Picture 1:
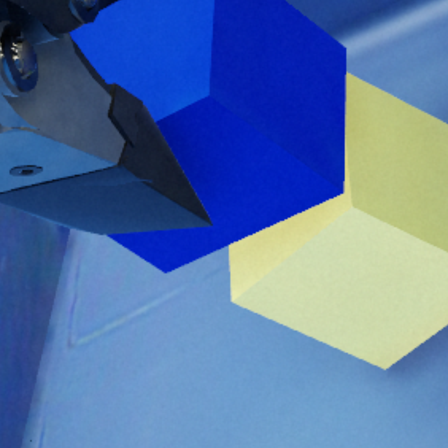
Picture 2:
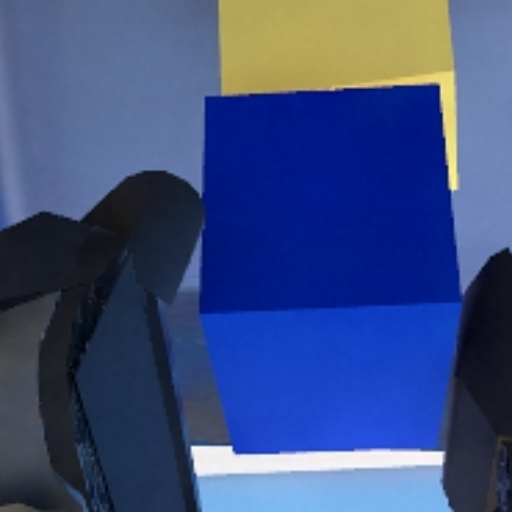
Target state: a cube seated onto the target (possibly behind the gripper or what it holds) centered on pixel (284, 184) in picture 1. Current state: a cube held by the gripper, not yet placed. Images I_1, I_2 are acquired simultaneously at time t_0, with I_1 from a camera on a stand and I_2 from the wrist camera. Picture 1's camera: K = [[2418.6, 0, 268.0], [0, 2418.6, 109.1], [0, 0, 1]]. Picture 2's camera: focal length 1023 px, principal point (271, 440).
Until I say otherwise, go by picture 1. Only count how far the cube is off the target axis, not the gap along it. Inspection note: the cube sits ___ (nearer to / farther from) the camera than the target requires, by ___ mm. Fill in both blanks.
Farther from, 3.8 mm
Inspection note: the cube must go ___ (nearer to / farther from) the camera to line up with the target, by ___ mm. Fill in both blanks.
Nearer to, 3.8 mm
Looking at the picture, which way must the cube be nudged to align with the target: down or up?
Down
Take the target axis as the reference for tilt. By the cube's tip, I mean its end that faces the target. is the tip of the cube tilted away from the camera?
yes
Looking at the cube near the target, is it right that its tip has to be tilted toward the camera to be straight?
Yes
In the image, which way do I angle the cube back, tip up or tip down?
Tip up
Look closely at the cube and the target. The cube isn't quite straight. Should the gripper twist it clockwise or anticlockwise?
anticlockwise
